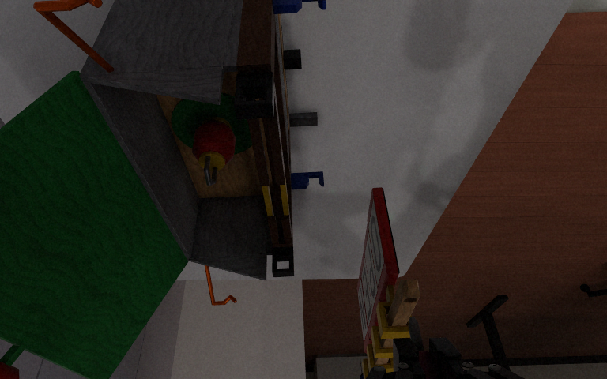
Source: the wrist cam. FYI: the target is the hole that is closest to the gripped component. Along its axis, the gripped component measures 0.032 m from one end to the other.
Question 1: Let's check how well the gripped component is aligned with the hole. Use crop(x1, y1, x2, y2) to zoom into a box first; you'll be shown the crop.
crop(360, 269, 470, 379)
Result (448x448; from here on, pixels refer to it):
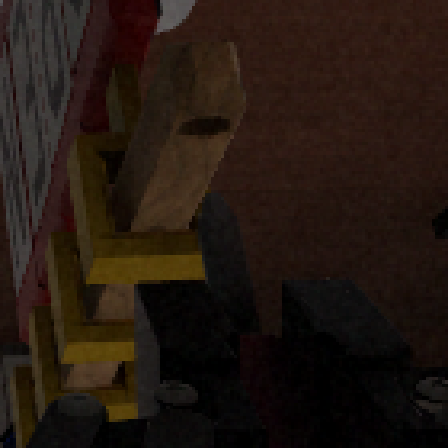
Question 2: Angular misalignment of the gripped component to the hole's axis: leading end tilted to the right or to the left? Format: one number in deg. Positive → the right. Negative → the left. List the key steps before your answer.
Leading end at (212, 194)
20 mm back along its center line: (243, 360)
If it were straight, that would be at (246, 365)
The difference has a component of 1.8 px to the left
At about 8.76 px/mm, that's 1.8 / 8.76 = 0.2 mm
Its rear end leans asin(0.2 / 20) = 1° that way, so its leading end points to the right
Answer: +1
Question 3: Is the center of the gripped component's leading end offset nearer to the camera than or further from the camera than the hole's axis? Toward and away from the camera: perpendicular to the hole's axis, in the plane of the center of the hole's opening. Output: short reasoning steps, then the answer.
Leading end at (212, 194), hole at (204, 127)
Gap along the axis ≈ 9.8 mm
Pushed straight in, it lands at (197, 118)
Its miss has a component of 9.4 px nearer to the camera
Scale that way ≈ 2.81 px/mm
Offset = 9.4 / 2.81 = 3.3 mm
Answer: nearer
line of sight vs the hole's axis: 70°
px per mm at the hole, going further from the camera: 2.8
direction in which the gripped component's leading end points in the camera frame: [0.00, -0.75, 0.67]
